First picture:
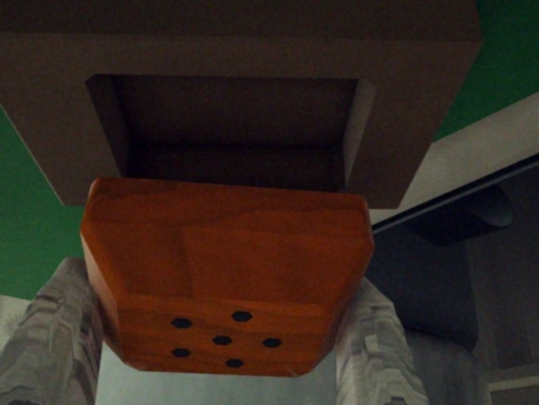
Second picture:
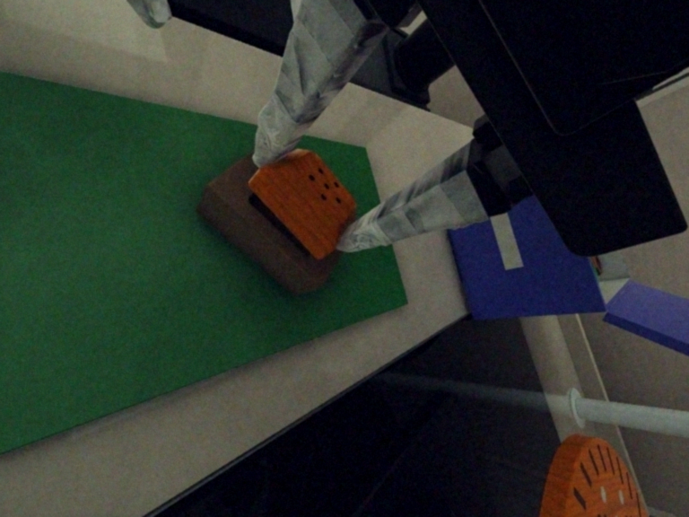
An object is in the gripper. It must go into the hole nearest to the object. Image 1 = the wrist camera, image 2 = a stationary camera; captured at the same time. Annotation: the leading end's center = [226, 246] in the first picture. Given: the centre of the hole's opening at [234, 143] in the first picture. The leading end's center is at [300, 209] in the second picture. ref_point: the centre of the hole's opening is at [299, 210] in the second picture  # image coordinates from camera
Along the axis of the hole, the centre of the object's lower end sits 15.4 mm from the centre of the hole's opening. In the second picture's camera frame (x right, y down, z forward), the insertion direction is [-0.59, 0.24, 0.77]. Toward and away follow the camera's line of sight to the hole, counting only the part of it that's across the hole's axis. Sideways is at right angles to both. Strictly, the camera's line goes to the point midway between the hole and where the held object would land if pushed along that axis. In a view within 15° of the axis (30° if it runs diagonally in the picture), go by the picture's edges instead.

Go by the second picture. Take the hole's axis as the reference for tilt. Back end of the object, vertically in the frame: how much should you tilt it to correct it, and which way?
2°, down

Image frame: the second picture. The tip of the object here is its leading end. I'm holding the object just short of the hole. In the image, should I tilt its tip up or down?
Up

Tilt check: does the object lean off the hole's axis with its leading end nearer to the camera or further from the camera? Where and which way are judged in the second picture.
Nearer

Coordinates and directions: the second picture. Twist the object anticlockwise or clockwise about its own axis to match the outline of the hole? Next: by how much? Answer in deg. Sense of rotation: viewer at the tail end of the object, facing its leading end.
Anticlockwise, 5 deg

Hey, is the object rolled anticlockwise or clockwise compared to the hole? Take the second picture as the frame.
Clockwise

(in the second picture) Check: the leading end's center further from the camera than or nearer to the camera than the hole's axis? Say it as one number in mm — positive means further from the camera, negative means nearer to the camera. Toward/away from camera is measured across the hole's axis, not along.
-11

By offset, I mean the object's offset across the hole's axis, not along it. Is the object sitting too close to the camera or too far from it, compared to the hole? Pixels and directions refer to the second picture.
Too close

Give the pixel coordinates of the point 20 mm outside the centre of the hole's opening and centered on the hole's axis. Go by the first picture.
[231, 247]

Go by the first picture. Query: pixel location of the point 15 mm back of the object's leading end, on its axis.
[223, 318]

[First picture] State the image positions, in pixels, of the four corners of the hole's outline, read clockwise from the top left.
[81, 73], [380, 79], [344, 192], [126, 190]

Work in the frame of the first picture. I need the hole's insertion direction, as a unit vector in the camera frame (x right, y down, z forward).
[0.00, -0.89, 0.45]

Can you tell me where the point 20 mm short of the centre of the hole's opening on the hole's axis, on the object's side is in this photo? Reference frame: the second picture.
[318, 194]

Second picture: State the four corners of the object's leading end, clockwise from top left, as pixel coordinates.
[245, 186], [287, 162], [342, 225], [316, 261]

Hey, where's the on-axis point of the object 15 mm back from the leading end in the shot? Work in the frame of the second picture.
[320, 191]

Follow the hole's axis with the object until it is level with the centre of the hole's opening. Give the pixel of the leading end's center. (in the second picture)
[287, 220]

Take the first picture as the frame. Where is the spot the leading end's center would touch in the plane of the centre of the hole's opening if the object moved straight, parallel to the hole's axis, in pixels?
[229, 172]
